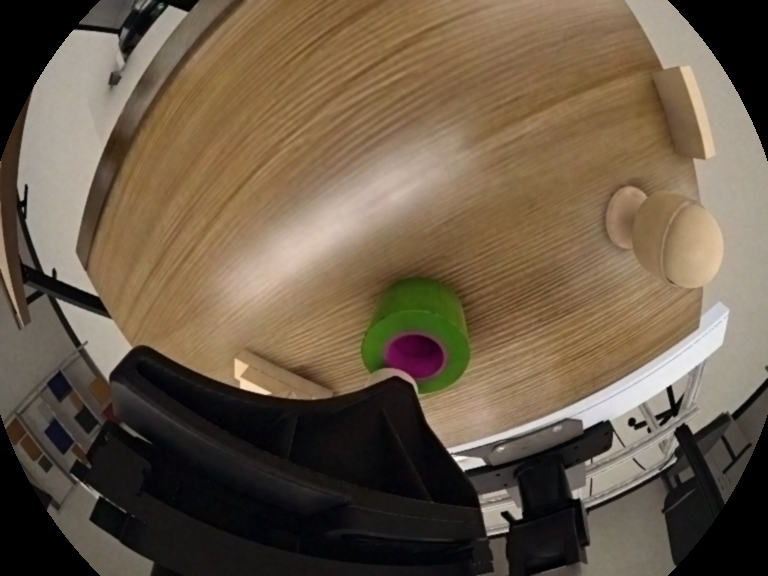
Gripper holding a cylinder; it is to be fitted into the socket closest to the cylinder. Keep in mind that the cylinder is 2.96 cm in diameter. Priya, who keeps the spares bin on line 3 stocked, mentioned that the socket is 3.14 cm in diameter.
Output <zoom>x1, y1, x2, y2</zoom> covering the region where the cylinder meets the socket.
<zoom>310, 310, 470, 470</zoom>
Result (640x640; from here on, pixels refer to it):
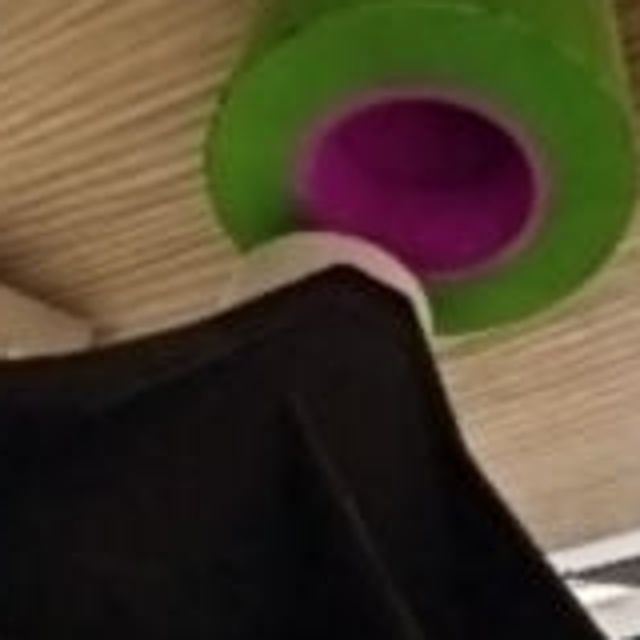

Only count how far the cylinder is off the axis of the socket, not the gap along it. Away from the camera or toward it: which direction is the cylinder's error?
Away from the camera.

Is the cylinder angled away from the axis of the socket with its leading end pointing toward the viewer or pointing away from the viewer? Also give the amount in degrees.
Away, 8°

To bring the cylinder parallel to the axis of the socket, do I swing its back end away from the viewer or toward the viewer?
Away
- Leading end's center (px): (327, 314)
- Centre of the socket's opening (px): (420, 191)
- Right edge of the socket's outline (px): (535, 204)
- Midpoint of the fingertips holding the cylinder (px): (286, 350)
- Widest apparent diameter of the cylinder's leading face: 207 px
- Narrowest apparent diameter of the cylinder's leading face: 156 px
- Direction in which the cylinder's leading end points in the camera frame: [0.15, -0.31, 0.94]
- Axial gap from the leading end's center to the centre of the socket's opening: 0.75 cm
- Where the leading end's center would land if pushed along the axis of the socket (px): (333, 277)
